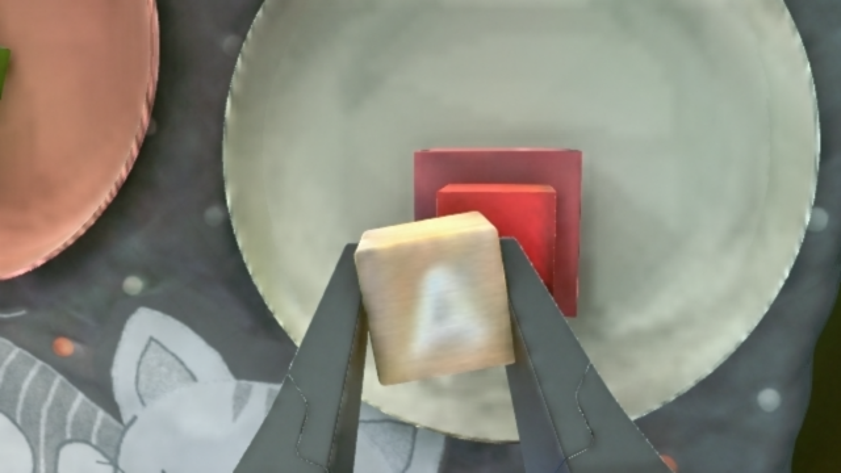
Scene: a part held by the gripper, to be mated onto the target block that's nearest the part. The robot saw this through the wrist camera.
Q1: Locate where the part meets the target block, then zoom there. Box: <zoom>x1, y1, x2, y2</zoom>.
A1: <zoom>260, 0, 660, 400</zoom>
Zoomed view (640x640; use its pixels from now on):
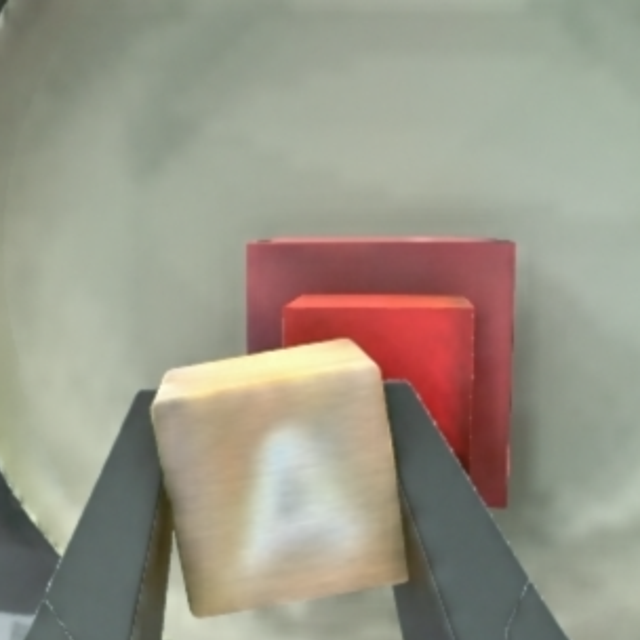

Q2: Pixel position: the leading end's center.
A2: (273, 444)

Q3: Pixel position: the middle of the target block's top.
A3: (376, 401)

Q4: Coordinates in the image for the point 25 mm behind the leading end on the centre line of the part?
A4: (282, 486)

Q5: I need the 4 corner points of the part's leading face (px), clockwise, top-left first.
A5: (163, 369), (352, 336), (381, 518), (197, 550)

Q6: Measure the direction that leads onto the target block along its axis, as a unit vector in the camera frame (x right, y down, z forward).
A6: [0.14, -0.16, 0.98]

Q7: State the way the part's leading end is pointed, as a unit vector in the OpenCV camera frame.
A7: [-0.03, -0.15, 0.99]

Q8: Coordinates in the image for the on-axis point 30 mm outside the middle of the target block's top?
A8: (370, 442)

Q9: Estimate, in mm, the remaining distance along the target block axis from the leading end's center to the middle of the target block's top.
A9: Unclear when looking along the axis: probably 5 to 22 mm. A look from the side would settle it.

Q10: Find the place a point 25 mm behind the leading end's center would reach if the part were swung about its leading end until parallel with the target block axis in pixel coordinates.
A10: (249, 487)

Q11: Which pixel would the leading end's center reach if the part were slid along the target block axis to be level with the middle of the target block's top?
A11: (279, 434)

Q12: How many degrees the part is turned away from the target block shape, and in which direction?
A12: 9° counterclockwise

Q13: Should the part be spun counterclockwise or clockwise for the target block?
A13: Clockwise

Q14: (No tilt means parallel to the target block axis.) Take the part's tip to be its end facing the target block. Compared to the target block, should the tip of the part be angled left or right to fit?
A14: Right.

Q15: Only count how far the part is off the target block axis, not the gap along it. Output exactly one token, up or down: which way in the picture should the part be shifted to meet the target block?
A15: up

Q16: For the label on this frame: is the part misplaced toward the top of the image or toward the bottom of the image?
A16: Bottom

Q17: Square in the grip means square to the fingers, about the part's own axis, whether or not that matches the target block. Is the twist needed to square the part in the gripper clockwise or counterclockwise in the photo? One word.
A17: clockwise

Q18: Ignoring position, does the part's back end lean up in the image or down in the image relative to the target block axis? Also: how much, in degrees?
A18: 0°

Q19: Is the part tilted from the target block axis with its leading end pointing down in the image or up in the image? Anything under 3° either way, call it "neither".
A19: neither

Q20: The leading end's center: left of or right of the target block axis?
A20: Left

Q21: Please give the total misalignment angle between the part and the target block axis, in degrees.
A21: 10°
